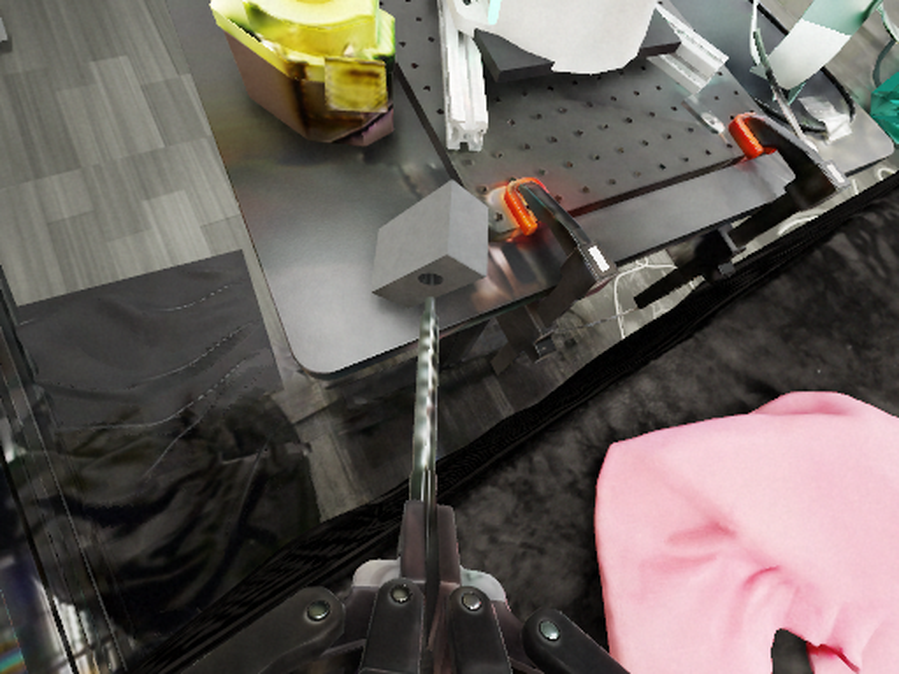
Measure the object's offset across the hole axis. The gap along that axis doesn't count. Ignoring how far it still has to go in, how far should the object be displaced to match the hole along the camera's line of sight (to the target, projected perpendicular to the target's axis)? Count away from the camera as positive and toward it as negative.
-3.6 mm
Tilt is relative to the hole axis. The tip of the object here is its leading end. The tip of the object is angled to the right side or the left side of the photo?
It is angled to the left side.
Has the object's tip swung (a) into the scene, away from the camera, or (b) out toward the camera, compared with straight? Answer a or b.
a
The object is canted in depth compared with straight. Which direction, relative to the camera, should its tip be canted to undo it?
Toward the camera
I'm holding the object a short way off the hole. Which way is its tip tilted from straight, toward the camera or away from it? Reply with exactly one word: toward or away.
away
